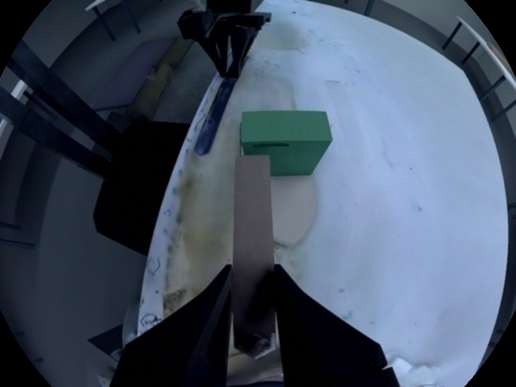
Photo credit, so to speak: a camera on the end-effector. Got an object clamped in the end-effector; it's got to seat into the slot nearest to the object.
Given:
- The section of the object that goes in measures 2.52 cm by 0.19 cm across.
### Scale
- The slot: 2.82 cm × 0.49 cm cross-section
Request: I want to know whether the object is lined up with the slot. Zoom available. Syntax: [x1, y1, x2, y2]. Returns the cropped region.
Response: [150, 50, 350, 250]
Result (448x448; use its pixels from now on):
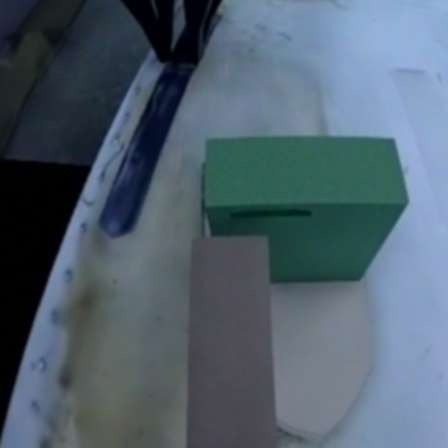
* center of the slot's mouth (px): [270, 213]
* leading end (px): [229, 237]
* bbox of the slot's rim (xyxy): [229, 209, 311, 218]
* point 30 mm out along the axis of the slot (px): [275, 296]
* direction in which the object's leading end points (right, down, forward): [-0.02, -0.91, 0.42]
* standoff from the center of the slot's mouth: 0.9 cm
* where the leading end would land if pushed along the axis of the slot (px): [229, 213]
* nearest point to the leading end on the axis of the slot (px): [271, 237]
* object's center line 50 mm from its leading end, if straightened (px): [233, 390]
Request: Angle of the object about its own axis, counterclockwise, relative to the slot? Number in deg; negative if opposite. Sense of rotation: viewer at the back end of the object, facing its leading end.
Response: -1
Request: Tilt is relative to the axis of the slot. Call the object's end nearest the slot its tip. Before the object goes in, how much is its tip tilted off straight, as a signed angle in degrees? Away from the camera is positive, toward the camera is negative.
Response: +10°
